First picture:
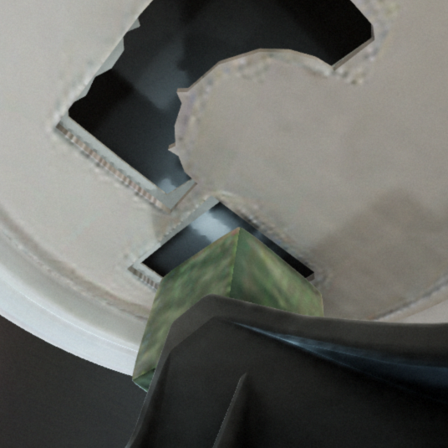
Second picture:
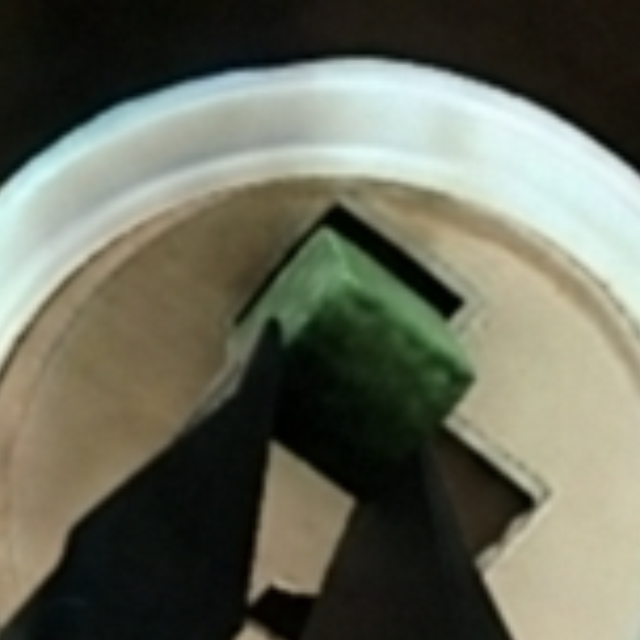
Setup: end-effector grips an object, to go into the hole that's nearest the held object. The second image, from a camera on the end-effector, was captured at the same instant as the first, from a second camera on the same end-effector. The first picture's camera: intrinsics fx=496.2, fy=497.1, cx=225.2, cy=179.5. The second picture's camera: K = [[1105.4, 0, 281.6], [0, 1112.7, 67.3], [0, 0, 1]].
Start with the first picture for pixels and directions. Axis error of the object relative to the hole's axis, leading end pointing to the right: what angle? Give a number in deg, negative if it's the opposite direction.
+4
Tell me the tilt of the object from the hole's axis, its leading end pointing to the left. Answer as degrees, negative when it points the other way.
-4
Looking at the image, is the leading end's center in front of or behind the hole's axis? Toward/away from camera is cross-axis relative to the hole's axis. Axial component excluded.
in front
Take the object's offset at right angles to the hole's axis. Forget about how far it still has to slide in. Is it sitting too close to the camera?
Yes
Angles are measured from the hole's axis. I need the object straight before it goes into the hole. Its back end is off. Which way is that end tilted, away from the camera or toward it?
Away from the camera.
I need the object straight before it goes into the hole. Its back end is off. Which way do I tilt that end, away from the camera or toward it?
Toward the camera.
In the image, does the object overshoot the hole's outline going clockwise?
Yes.
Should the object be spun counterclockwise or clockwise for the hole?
Counterclockwise
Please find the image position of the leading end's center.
(240, 284)
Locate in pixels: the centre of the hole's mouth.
(221, 273)
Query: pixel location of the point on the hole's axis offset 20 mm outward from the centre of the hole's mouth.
(216, 338)
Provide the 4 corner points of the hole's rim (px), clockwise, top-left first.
(125, 271), (212, 195), (319, 275), (228, 335)
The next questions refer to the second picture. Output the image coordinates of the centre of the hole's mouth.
(358, 312)
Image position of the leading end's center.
(334, 327)
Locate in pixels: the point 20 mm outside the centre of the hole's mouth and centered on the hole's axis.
(367, 358)
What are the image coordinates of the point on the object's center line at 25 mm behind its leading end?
(353, 384)
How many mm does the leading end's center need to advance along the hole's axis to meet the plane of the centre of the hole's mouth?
4.1 mm
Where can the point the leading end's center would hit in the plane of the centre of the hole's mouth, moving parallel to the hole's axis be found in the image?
(332, 318)
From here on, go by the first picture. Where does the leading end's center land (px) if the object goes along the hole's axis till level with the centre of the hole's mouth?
(240, 272)
